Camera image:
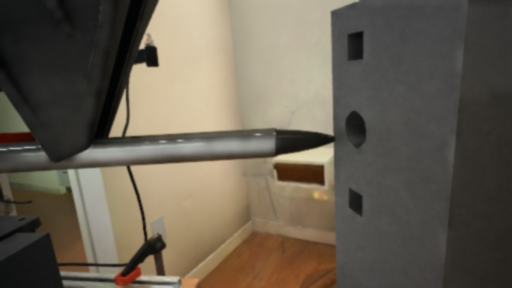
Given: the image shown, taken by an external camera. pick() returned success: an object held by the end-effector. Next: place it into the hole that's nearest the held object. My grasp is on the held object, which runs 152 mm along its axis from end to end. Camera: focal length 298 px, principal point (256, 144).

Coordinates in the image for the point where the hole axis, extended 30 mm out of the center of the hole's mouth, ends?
(268, 144)

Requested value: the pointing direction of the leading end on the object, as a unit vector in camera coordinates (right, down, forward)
[1.00, -0.05, 0.02]

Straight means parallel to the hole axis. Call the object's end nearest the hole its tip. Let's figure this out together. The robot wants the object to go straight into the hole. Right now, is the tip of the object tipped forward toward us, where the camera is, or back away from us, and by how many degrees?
Forward toward us, 13 degrees.

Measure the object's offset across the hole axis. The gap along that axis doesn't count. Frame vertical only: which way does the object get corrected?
Toward the top

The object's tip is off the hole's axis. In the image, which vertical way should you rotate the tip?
Up

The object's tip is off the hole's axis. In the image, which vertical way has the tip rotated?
Down

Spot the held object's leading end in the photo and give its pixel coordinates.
(334, 138)

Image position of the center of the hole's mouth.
(355, 129)

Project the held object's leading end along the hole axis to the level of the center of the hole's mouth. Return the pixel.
(358, 134)

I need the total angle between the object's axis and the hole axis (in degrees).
15

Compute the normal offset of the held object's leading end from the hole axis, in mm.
2.4
